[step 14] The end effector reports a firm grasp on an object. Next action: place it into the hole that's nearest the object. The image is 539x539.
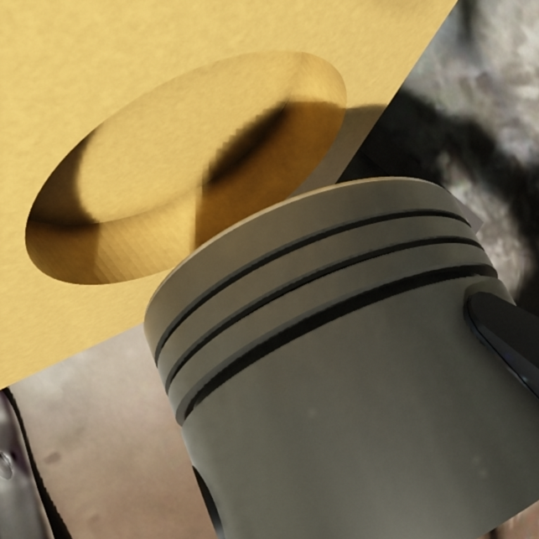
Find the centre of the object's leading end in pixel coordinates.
(316, 280)
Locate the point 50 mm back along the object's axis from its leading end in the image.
(433, 529)
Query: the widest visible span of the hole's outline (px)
360 px
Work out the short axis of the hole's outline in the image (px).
169 px
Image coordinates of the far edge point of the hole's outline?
(248, 227)
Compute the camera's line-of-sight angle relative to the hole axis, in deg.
65.5°
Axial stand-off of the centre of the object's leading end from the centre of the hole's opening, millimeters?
26 mm
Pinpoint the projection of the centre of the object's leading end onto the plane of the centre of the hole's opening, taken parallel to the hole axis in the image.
(234, 172)
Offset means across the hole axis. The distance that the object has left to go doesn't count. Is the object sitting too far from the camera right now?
Yes
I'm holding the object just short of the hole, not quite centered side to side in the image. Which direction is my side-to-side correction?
Leftward.
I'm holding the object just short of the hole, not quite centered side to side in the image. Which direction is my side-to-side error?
Rightward.
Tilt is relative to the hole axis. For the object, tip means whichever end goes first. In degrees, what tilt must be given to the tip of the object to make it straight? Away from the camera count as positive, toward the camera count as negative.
-12.7°
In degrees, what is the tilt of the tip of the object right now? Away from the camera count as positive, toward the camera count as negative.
+12.7°
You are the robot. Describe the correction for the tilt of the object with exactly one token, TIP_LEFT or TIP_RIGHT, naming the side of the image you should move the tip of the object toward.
TIP_LEFT
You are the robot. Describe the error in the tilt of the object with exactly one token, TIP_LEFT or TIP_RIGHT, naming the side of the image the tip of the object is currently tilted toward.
TIP_RIGHT
